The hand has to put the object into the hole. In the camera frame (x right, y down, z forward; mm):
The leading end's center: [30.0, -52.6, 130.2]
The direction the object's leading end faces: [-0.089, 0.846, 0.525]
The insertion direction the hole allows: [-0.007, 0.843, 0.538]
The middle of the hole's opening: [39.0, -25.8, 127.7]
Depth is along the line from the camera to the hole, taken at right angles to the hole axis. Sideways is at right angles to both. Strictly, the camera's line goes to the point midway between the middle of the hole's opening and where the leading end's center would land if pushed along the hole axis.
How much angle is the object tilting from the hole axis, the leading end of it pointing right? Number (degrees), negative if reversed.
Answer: -4
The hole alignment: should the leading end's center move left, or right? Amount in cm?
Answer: 1.31 cm right
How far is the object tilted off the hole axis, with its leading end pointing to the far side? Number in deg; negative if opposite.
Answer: -2
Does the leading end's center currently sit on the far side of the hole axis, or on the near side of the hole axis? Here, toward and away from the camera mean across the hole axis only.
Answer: Far side
